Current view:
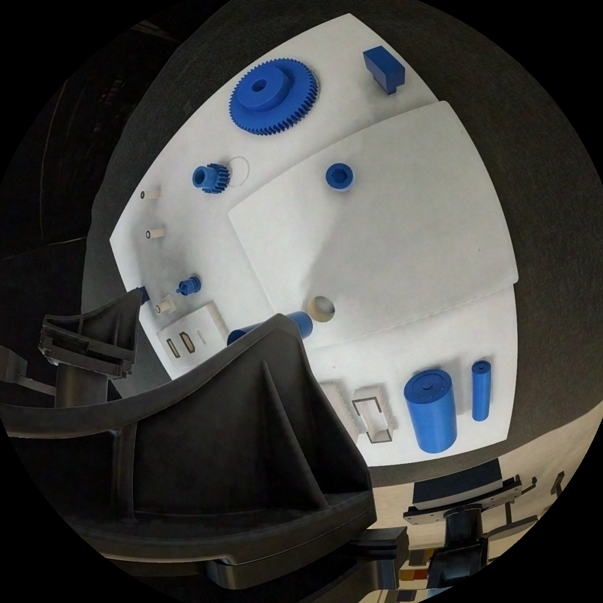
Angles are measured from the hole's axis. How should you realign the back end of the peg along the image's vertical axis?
Tilt it down

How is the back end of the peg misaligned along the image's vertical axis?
Tilted up

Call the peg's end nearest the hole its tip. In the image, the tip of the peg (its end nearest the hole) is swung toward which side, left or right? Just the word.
right

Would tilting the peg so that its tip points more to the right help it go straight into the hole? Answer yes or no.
no

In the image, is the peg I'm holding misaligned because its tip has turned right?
Yes

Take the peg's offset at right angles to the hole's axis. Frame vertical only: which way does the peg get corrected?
Toward the top

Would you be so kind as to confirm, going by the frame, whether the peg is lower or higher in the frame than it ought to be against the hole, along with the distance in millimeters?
Lower, 6.0 mm

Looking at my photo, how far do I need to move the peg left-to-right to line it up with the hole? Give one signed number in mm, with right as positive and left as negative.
+8.1 mm
